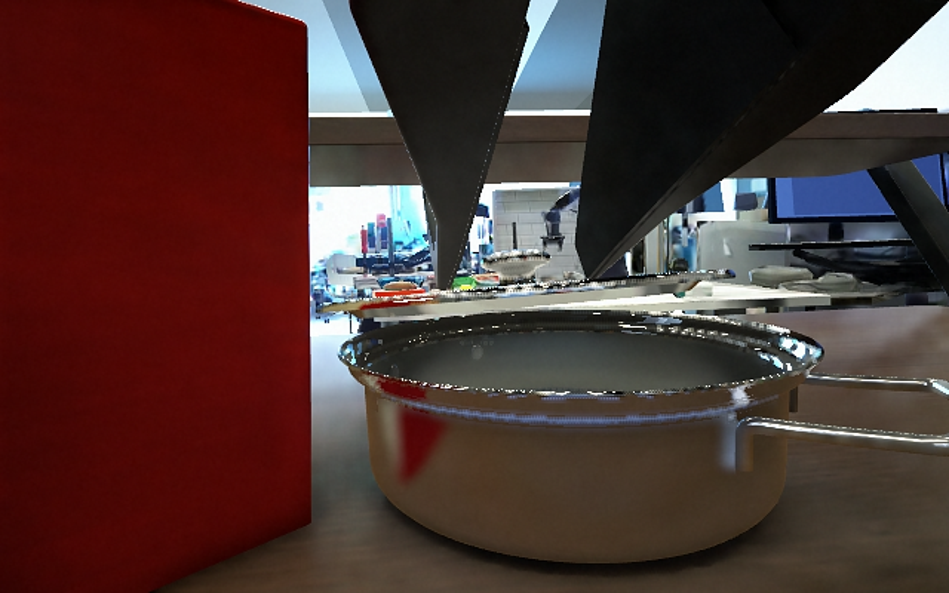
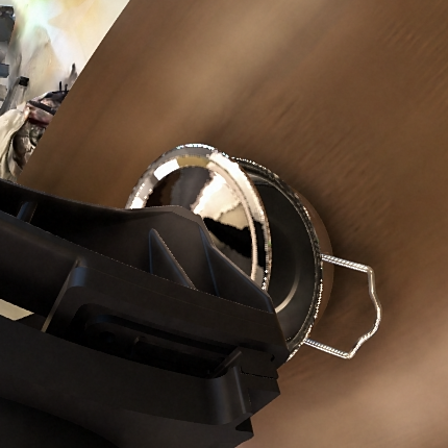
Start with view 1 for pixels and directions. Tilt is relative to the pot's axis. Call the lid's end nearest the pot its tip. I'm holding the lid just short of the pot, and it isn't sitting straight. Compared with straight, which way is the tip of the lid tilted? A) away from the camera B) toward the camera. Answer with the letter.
B
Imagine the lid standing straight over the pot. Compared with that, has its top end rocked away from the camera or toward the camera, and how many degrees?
Away from the camera, 4 degrees.
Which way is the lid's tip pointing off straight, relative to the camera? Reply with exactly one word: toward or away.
toward
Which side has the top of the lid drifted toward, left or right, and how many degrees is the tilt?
Left, 3°
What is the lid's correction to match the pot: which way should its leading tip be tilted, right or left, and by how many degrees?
Left, 3 degrees
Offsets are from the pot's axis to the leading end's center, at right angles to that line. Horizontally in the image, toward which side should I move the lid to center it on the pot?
The right.
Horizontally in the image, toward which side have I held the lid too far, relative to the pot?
The left.
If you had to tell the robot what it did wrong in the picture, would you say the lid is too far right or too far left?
I'd say it's too far left.
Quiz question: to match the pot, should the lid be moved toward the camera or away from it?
Toward it
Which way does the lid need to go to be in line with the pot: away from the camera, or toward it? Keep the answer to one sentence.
It needs to go toward the camera.
